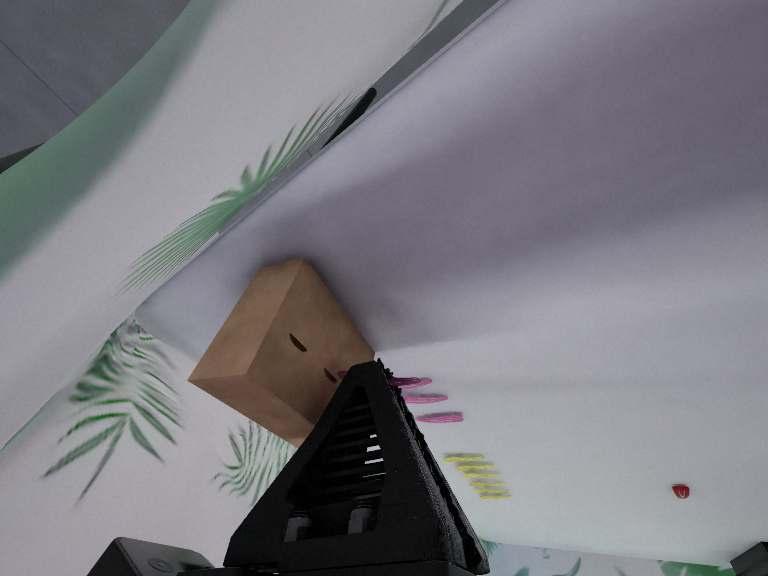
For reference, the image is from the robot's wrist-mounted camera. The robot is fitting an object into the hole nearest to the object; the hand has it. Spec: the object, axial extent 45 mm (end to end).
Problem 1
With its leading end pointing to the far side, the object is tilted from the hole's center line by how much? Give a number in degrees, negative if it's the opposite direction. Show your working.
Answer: Leading end at (338, 376)
30 mm back along its center line: (390, 380)
If it were straight, that would be at (392, 372)
The difference has a component of 1.9 px to the near side
At about 0.8 px/mm, that's 1.9 / 0.8 = 2.4 mm
Its back end leans asin(2.4 / 30) = 5° that way, so its leading end points to the far side
So: +5
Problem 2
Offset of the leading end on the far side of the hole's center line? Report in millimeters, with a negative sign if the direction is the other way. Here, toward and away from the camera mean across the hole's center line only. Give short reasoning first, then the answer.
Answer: Leading end at (338, 376), hole at (330, 376)
Gap along the axis ≈ 3.9 mm
Pushed straight in, it lands at (332, 377)
Its miss has a component of 2.0 px to the far side
Scale that way ≈ 1.07 px/mm
Offset = 2.0 / 1.07 = 1.9 mm
So: +1.9
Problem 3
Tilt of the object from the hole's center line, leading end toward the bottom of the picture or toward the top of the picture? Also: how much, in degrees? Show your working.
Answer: Leading end at (338, 376)
30 mm back along its center line: (390, 380)
If it were straight, that would be at (392, 372)
The difference has a component of 8.4 px toward the bottom of the picture
At about 2.19 px/mm, that's 8.4 / 2.19 = 3.8 mm
Its back end leans asin(3.8 / 30) = 7° that way, so its leading end points toward the top of the picture
So: Up, 7 deg
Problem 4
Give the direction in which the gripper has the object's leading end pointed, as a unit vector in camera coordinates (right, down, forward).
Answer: [-0.88, 0.08, 0.47]
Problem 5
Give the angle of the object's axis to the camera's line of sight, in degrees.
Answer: 54 deg
